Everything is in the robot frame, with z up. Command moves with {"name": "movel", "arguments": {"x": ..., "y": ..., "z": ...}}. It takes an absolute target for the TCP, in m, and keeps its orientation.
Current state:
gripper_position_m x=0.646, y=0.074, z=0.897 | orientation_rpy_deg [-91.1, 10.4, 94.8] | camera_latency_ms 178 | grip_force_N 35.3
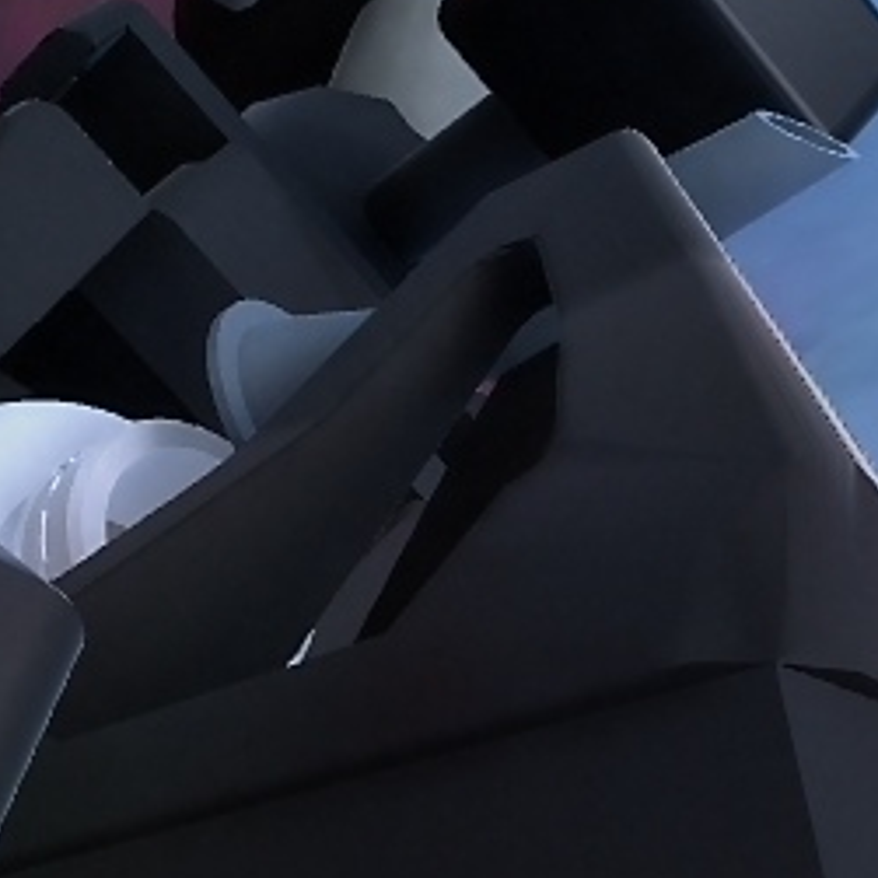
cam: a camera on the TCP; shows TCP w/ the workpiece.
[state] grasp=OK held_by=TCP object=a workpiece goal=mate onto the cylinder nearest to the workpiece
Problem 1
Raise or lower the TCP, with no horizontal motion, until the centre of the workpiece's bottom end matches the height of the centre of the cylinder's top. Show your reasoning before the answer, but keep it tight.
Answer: Now at x=0.646, y=0.074, z=0.897
Move by x=0.000, y=0.000, z=-0.008
x: 0.646 + 0.000 = 0.646
y: 0.074 + 0.000 = 0.074
z: 0.897 - 0.008 = 0.889
Final answer: {"name": "movel", "arguments": {"x": 0.646, "y": 0.074, "z": 0.889}}
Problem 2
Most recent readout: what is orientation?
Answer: [-91.1, 10.4, 94.8]
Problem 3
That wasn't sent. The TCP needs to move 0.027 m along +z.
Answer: {"name": "movel", "arguments": {"x": 0.646, "y": 0.074, "z": 0.924}}
